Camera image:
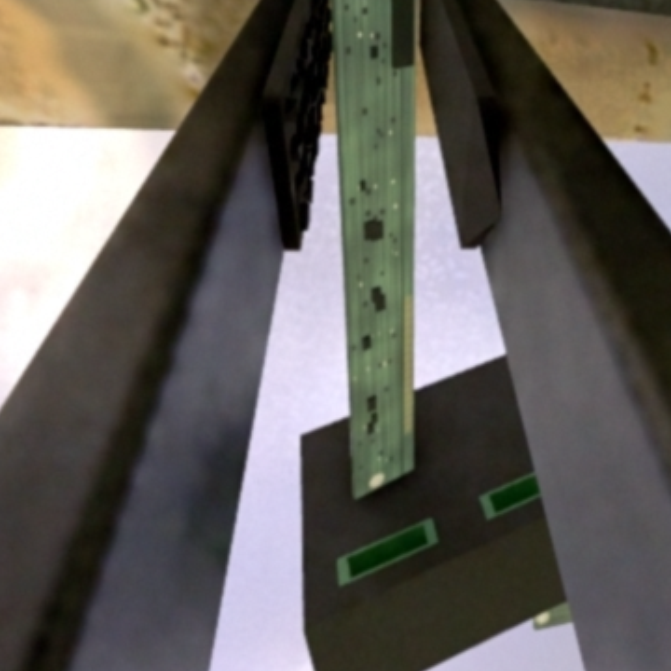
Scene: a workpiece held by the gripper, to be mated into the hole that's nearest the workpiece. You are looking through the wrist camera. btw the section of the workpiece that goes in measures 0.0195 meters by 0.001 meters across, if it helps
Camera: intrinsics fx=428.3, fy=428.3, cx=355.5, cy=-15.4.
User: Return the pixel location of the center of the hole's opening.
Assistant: (387, 550)

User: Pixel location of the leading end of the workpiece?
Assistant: (383, 482)

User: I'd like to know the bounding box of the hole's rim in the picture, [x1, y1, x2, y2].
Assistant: [346, 523, 428, 579]

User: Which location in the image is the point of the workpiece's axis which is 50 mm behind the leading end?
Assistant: (381, 360)

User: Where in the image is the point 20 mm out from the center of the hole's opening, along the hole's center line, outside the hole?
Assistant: (370, 484)

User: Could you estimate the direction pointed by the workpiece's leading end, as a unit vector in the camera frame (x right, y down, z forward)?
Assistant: [0.03, 0.97, 0.25]

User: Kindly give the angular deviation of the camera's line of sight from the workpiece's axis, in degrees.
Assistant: 26 degrees

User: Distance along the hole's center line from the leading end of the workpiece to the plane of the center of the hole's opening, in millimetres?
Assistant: 3.9 mm

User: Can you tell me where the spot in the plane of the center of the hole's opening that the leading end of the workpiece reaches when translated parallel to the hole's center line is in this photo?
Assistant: (386, 493)

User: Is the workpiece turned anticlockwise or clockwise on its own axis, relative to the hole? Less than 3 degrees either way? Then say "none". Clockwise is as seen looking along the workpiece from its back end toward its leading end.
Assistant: Anticlockwise

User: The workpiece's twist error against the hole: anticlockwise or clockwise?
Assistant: The twist error is anticlockwise.

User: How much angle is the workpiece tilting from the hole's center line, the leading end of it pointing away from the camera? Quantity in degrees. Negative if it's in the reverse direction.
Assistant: 15

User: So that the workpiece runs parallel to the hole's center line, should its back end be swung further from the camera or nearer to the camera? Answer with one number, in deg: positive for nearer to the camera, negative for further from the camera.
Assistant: -15

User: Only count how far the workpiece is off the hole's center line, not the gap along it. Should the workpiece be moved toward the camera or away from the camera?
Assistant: toward the camera

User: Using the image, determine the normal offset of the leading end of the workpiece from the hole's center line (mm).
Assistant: 12.7 mm
